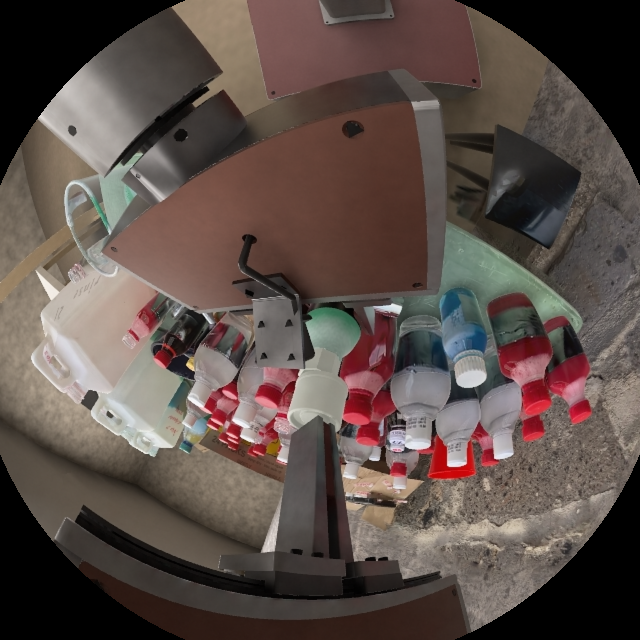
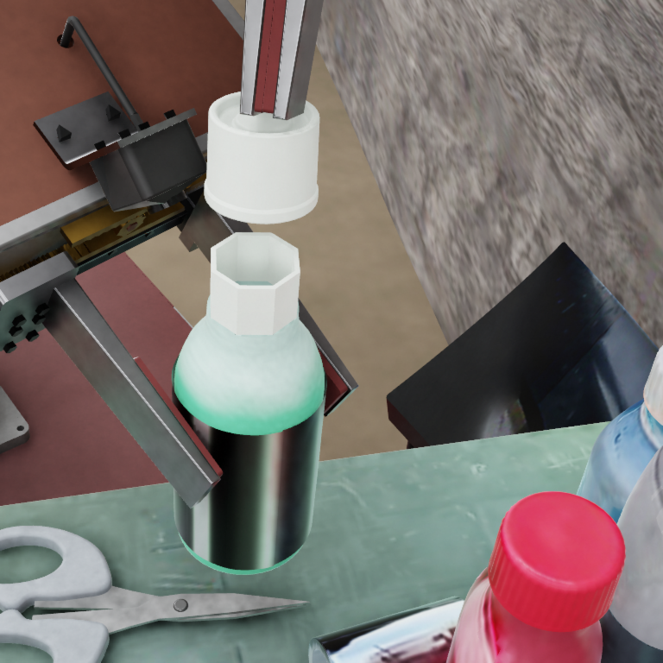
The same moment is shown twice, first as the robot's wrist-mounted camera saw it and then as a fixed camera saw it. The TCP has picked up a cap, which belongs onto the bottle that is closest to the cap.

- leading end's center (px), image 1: (322, 386)
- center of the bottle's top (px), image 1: (316, 379)
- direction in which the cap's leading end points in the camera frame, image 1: [0.19, -0.59, 0.79]
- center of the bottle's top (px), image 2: (255, 259)
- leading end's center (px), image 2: (261, 199)
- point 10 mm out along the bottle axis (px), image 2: (256, 230)
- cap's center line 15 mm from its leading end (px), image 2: (262, 149)
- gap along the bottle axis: 11 mm
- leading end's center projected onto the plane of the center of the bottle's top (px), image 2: (259, 229)
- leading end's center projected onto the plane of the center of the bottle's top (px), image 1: (326, 371)
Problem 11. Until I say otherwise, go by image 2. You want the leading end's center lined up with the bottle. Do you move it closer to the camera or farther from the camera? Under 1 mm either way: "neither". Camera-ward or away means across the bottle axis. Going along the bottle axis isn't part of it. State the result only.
closer
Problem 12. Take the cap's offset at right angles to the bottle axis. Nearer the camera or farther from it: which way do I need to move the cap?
Nearer the camera.
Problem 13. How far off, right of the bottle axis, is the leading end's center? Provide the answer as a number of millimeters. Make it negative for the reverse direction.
1
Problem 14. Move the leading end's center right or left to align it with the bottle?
left
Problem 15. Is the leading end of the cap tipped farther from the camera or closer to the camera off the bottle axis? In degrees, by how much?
8° closer
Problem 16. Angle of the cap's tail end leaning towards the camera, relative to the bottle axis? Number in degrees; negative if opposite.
-8
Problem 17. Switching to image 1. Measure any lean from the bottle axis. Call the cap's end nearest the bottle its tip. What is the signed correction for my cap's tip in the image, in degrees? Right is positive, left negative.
2°
